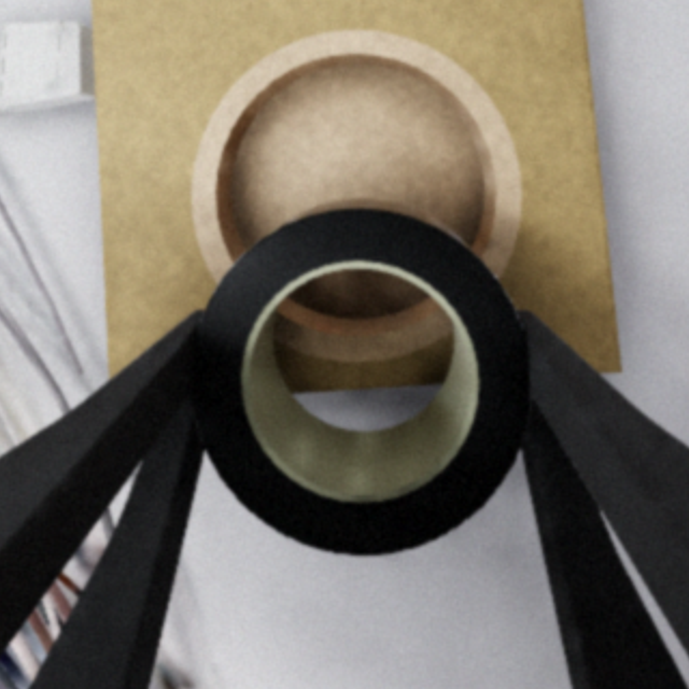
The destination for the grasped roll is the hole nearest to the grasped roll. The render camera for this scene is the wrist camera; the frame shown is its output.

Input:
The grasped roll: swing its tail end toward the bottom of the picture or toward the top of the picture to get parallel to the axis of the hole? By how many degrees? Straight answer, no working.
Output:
Up, 1°
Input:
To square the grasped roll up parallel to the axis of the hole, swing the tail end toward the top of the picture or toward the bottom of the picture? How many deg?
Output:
Up, 1°
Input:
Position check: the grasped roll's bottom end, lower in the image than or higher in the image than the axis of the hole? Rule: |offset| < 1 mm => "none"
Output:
Lower
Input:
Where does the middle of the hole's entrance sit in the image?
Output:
(354, 192)
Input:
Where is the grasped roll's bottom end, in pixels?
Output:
(362, 338)
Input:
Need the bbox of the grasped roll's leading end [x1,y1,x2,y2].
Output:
[225, 198, 503, 480]
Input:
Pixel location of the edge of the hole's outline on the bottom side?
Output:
(354, 336)
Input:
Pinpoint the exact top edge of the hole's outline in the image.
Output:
(354, 53)
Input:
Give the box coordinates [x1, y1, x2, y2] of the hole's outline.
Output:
[216, 54, 495, 335]
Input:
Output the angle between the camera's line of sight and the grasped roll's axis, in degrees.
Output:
19°
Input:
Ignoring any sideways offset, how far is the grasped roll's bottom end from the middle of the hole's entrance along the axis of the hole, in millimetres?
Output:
Can't tell exactly from nearly end-on: about 0 to 6 mm. A look from the side would settle it.
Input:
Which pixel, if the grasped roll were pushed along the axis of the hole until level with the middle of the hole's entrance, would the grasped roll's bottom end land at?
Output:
(363, 333)
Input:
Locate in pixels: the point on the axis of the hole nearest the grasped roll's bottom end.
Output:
(354, 193)
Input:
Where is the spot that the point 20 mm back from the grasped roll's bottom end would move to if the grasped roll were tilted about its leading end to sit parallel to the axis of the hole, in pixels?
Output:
(360, 376)
